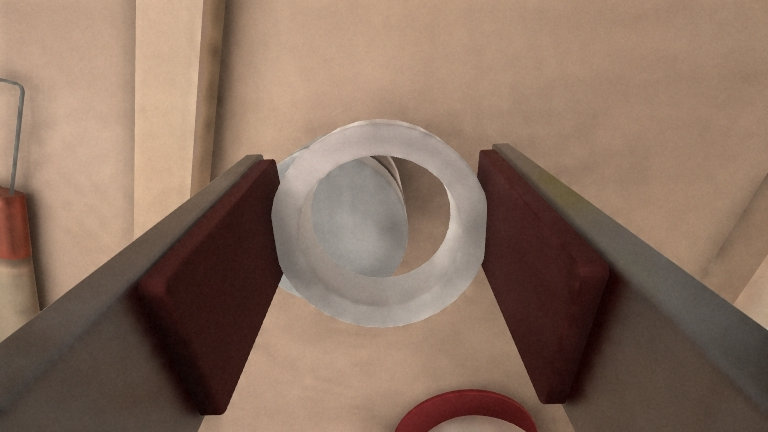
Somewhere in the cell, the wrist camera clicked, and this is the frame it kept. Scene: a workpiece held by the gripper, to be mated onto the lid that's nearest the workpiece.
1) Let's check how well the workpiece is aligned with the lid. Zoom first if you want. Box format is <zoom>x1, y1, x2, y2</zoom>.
<zoom>140, 0, 570, 430</zoom>
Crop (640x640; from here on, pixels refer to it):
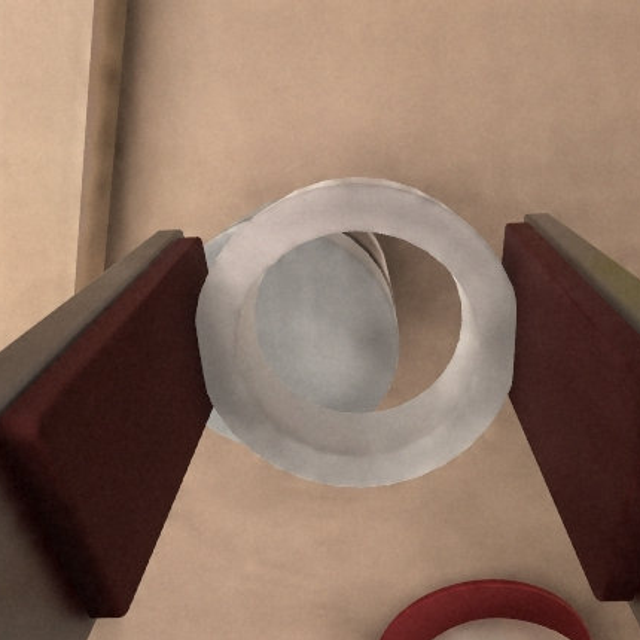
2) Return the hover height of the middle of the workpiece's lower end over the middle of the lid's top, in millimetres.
16.0 mm
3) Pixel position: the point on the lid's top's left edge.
(154,322)
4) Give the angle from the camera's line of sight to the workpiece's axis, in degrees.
19.7 degrees
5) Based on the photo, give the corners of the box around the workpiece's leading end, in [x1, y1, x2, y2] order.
[219, 178, 497, 440]
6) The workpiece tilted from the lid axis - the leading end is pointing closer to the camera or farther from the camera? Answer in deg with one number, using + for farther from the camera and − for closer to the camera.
+0.1
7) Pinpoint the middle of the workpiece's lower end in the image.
(358,321)
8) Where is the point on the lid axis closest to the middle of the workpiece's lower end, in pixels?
(263,386)
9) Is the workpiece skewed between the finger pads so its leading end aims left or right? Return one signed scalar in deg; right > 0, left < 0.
-0.2
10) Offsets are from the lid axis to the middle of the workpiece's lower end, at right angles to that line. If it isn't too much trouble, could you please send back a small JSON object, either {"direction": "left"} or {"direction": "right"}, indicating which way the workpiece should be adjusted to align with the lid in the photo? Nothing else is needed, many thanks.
{"direction": "left"}
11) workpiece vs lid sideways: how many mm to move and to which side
12.9 mm, left
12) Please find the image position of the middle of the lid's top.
(278,349)
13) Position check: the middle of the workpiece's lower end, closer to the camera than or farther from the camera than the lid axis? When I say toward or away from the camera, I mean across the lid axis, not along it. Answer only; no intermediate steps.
closer
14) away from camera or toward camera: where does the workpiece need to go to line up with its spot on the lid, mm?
away from camera, 15.3 mm
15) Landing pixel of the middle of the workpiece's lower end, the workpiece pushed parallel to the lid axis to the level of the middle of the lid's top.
(358,292)
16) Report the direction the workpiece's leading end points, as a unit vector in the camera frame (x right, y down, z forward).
[0.00, -0.34, 0.94]
